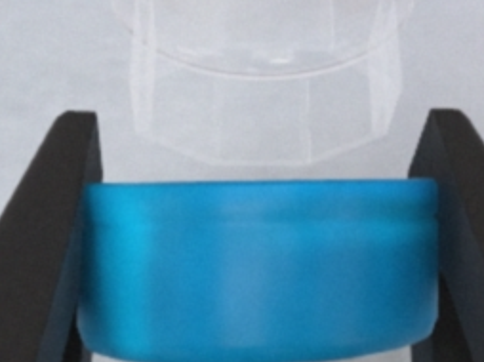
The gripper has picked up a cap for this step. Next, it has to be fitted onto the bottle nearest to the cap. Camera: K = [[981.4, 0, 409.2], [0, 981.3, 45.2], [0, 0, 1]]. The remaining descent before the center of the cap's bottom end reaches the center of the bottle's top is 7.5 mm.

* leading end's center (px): (263, 181)
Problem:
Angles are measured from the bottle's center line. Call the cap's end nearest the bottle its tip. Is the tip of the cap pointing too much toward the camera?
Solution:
Yes
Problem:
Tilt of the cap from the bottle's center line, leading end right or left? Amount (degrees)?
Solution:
right, 0.6°
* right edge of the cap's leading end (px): (435, 178)
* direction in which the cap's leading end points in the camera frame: [-0.02, -0.99, 0.14]
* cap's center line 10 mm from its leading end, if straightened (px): (263, 285)
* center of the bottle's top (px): (266, 110)
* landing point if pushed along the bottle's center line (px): (262, 110)
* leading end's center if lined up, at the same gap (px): (267, 181)
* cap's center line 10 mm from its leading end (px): (262, 290)
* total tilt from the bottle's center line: 23.8°
